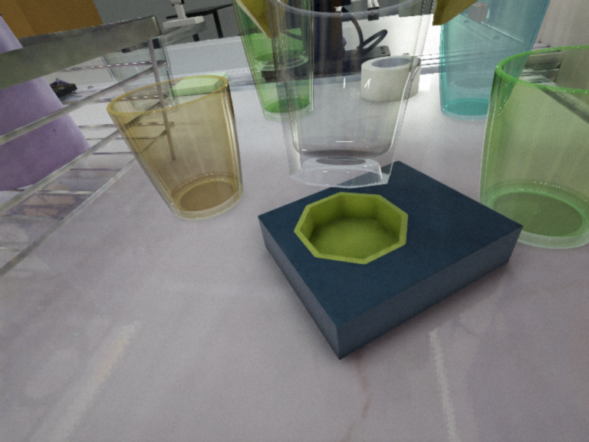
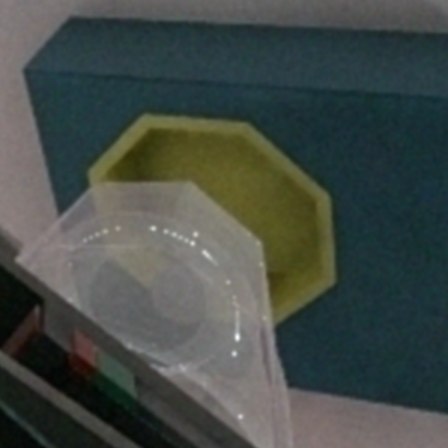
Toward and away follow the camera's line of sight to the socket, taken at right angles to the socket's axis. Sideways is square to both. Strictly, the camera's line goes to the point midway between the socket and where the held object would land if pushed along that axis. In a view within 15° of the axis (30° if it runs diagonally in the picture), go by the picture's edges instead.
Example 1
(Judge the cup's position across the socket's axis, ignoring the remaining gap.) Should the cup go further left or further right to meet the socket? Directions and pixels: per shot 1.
right
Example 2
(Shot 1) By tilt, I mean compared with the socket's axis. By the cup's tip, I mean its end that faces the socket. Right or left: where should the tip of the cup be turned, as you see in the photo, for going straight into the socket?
right
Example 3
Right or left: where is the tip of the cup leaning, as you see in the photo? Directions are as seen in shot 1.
left
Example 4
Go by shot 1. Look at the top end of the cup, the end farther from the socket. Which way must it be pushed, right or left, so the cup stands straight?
Left
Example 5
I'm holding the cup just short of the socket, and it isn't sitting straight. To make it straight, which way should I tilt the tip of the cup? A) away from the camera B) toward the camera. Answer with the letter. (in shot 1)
A
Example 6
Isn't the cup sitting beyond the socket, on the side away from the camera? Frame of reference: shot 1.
Yes
